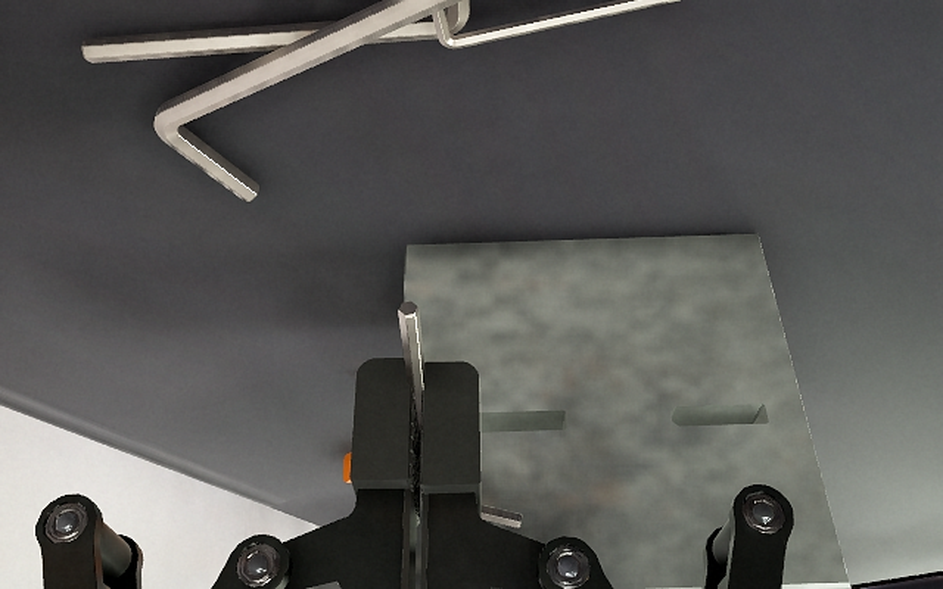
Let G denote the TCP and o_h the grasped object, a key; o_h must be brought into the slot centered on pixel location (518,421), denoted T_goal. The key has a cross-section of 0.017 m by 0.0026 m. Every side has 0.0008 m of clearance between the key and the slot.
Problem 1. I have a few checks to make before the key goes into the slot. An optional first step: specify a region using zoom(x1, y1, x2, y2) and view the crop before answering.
zoom(260, 199, 650, 589)
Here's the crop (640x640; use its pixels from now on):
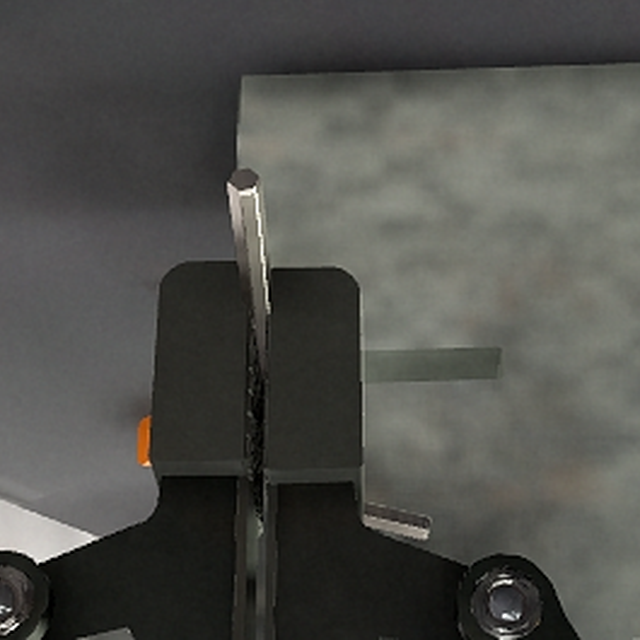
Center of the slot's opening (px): (424, 365)
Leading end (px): (352, 515)
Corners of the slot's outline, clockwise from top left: (345, 351), (501, 346), (504, 378), (346, 383)
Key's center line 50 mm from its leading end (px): (346, 242)
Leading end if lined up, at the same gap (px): (426, 327)
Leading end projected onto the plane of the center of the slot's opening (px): (354, 545)
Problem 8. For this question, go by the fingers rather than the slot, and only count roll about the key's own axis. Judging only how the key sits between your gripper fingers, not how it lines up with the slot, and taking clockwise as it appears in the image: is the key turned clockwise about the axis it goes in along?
Yes
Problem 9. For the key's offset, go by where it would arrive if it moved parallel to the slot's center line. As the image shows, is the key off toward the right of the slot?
No
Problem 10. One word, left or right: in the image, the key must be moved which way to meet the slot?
right
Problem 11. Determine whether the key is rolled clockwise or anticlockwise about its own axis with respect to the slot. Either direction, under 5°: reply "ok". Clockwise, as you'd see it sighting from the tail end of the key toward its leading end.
Clockwise
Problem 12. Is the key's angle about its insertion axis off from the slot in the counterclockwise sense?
No.
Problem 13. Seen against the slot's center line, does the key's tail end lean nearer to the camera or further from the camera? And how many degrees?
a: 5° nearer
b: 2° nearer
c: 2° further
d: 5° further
d
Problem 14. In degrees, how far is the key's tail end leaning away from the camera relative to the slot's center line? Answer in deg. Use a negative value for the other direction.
5
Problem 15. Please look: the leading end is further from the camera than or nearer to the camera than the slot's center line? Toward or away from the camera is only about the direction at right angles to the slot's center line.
Nearer
